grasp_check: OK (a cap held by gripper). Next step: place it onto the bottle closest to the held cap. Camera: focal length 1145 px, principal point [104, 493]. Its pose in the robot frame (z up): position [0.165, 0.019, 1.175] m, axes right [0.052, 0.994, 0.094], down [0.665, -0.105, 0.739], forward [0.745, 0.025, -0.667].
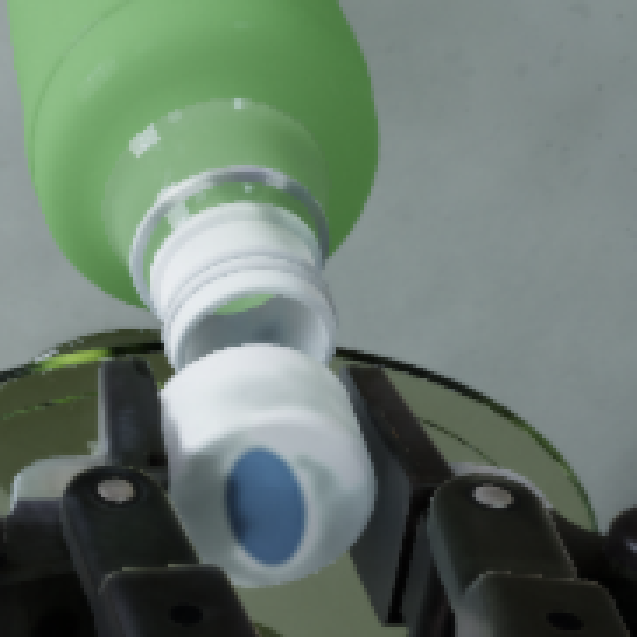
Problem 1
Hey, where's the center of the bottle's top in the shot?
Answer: [255, 352]
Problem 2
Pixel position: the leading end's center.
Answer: [248, 434]
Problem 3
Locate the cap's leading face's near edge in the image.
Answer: [224, 348]
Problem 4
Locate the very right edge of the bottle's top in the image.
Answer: [338, 329]
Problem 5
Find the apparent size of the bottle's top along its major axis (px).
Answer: 168 px
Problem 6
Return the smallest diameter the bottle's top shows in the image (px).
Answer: 122 px
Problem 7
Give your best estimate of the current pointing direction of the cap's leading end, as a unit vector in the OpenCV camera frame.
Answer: [-0.04, -0.62, 0.78]
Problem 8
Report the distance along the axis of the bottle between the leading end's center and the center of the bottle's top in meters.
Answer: 0.019 m
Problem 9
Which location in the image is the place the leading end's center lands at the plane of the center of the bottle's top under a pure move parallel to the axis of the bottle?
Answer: [225, 345]
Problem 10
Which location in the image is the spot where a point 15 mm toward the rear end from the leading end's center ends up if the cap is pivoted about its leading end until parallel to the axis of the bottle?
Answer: [268, 512]
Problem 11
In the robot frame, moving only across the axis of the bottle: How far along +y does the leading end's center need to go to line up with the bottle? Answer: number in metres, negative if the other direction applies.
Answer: 0.005
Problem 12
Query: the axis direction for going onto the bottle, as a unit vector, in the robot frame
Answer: [0.00, 0.00, -1.00]
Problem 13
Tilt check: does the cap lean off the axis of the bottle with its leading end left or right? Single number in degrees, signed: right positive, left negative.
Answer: 0.1
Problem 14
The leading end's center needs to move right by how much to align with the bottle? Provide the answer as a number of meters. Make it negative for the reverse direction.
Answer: 0.004
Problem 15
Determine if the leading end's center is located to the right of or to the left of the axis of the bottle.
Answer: Left
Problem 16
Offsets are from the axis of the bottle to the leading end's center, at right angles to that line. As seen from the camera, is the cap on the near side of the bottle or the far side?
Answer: near
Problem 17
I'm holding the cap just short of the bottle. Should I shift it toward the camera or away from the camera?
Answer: I should shift it away from the camera.
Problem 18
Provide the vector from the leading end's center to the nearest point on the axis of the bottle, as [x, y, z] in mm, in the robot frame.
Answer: [1.9, 4.8, 0.0]
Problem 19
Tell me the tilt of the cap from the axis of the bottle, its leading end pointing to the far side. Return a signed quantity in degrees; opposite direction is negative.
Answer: 10.0
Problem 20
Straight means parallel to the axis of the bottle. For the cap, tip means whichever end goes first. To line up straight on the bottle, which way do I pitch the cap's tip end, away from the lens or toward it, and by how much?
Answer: Toward the lens, 10.0°
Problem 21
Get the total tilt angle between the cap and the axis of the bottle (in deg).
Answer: 10.0°
